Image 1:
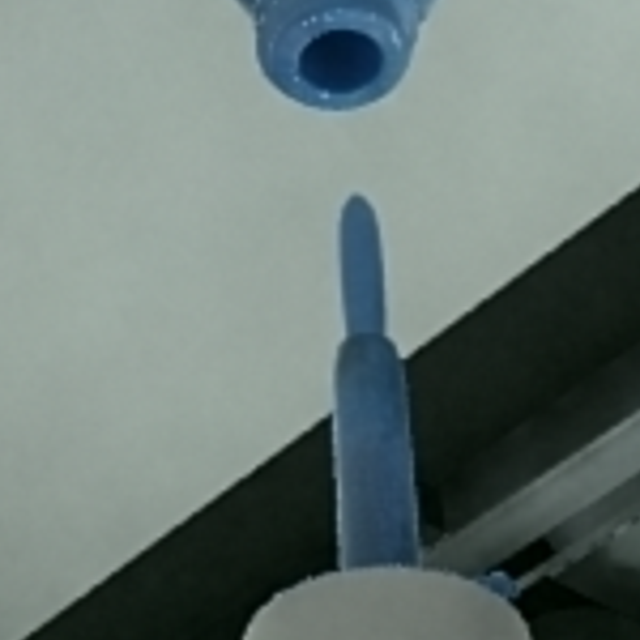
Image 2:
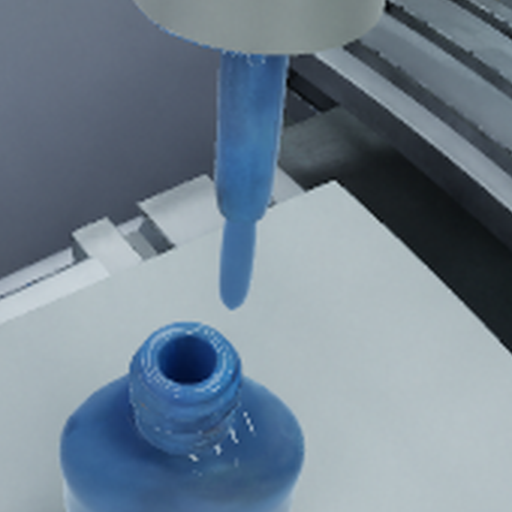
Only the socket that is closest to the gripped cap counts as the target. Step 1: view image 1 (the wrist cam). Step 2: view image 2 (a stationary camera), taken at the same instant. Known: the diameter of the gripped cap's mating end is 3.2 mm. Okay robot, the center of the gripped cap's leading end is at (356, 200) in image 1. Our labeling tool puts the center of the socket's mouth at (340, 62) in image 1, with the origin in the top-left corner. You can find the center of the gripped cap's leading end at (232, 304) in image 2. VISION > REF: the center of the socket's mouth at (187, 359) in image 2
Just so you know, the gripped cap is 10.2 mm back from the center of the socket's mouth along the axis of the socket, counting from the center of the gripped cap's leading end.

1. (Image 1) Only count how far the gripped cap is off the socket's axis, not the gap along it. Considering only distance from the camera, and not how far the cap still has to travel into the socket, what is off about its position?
It is too far from the camera

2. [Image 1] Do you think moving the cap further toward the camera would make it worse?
No

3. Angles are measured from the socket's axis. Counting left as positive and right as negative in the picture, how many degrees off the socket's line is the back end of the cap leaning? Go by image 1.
2°

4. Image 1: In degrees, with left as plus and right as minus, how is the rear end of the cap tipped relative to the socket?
+2°
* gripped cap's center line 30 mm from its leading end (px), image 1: (381, 578)
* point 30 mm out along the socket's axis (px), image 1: (379, 388)
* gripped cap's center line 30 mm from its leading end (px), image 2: (254, 38)
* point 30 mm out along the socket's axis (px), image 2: (192, 135)
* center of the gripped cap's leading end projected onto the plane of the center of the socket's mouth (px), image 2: (225, 365)
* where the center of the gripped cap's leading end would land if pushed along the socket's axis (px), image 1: (345, 101)

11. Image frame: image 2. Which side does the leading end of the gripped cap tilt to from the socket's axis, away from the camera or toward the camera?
away
